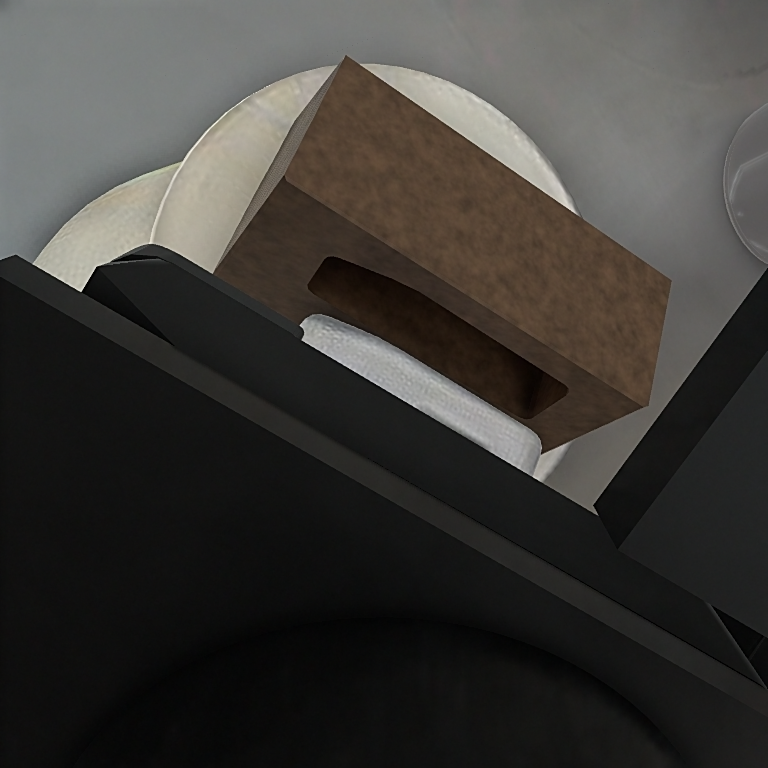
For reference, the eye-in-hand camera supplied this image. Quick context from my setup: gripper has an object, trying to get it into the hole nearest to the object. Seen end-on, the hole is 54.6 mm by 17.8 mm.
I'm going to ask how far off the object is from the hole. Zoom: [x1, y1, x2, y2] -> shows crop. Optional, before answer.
[240, 100, 690, 550]
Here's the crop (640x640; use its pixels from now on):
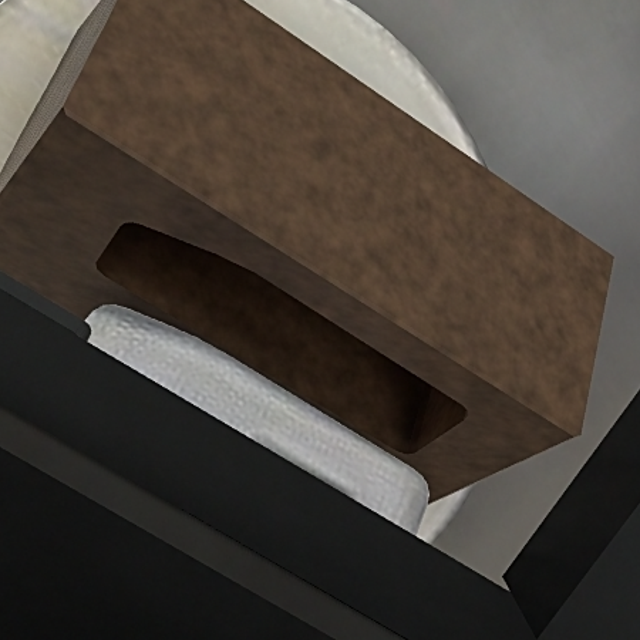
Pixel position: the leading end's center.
(260, 404)
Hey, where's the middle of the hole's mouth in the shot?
(285, 340)
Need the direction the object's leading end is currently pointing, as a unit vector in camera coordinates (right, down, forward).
[0.37, -0.77, 0.51]
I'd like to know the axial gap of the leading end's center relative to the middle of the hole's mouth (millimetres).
4.8 mm
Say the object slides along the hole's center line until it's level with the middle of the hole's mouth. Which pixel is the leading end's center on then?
(269, 377)
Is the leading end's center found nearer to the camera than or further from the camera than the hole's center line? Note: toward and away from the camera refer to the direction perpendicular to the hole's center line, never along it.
Further
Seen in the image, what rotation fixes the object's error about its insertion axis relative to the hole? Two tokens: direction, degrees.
clockwise 6.6
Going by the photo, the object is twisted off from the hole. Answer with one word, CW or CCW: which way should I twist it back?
CW
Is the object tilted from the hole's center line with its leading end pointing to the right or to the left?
Right
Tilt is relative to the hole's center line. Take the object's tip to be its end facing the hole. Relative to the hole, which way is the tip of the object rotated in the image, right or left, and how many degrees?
Right, 4.7 degrees
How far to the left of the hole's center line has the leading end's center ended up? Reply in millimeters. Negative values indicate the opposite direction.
+0.4
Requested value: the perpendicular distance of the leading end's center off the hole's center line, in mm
10.0 mm
